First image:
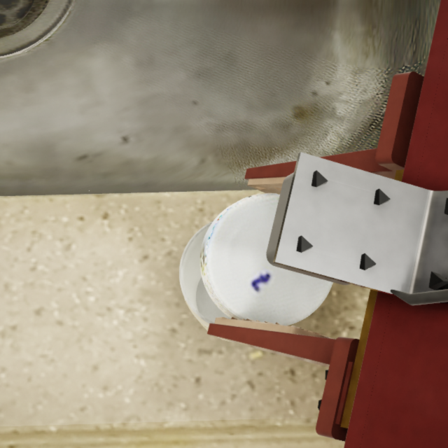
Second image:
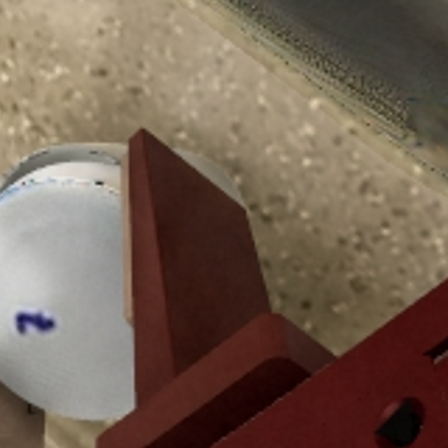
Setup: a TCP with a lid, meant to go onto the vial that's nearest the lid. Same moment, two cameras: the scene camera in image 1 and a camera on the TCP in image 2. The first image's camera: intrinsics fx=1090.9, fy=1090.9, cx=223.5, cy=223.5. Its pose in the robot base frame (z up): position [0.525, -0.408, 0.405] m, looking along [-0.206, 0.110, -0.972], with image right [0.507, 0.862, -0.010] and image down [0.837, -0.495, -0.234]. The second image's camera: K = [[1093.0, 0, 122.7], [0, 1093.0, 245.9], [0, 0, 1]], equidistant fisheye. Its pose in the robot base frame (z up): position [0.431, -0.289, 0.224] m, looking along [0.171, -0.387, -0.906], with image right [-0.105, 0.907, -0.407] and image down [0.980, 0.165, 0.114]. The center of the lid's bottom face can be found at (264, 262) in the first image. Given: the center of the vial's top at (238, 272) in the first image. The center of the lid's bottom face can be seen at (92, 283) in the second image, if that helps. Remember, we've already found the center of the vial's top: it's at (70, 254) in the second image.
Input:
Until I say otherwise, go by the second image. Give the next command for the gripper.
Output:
Swing the lid's back end 14° toward the top of the picture, pivoting on its leading end. Move the lid 0.60 cm toward the top of the picture and 0.64 cm further from the camera. Then guide it straight on.
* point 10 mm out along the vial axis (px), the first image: (238, 266)
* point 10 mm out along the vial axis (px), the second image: (43, 261)
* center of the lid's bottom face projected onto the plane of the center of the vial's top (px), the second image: (111, 277)
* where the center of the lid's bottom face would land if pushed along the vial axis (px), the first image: (264, 266)

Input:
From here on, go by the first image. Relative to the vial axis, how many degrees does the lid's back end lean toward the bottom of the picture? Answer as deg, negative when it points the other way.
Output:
6
